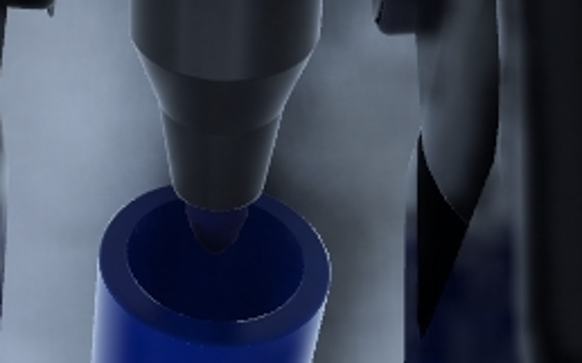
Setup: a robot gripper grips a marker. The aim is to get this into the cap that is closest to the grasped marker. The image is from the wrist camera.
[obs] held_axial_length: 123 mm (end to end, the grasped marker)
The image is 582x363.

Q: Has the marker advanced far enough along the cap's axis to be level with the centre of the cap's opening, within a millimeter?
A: yes
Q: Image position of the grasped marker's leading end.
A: (215, 249)
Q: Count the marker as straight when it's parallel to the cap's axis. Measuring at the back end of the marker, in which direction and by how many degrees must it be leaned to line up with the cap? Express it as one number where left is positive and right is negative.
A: -4.6°
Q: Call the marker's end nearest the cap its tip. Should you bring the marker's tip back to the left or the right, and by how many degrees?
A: The left, 4.6°
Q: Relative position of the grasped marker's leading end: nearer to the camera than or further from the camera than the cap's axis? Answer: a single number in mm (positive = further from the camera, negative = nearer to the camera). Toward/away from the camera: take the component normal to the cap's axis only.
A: 0.6
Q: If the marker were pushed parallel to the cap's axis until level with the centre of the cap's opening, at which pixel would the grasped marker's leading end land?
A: (215, 250)
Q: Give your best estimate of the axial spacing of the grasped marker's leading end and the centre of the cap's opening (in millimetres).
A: 0.1
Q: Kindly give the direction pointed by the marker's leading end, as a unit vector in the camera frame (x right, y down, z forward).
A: [-0.03, 0.79, 0.61]
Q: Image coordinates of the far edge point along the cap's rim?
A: (224, 197)
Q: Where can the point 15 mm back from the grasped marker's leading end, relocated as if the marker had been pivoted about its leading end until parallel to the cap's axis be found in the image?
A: (238, 95)
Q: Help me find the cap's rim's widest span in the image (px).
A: 179
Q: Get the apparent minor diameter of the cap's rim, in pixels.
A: 124
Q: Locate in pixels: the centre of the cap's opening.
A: (215, 256)
